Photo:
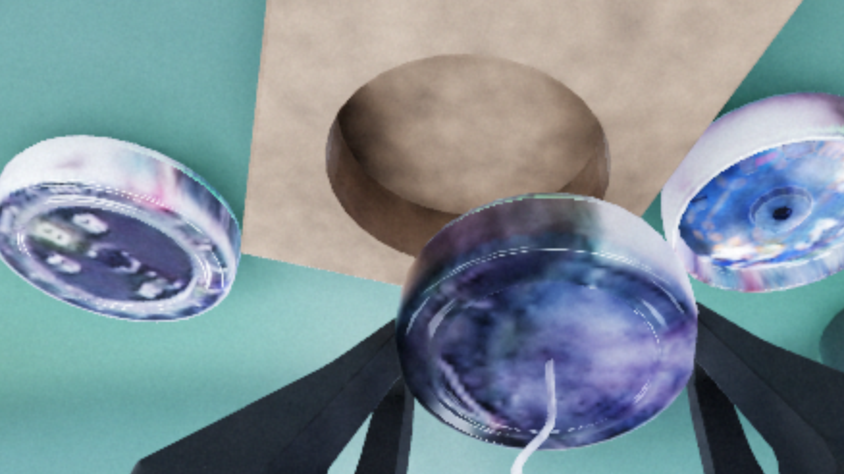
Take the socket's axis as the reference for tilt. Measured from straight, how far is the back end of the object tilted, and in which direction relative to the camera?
11.2°, toward the camera
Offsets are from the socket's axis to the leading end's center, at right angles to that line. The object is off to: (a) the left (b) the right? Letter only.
b
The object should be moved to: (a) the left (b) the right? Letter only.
a
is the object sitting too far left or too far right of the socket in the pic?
too far right
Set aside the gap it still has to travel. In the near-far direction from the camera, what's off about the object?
It's too far from the camera.
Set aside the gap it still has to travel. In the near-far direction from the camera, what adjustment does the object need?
Move it nearer the camera.
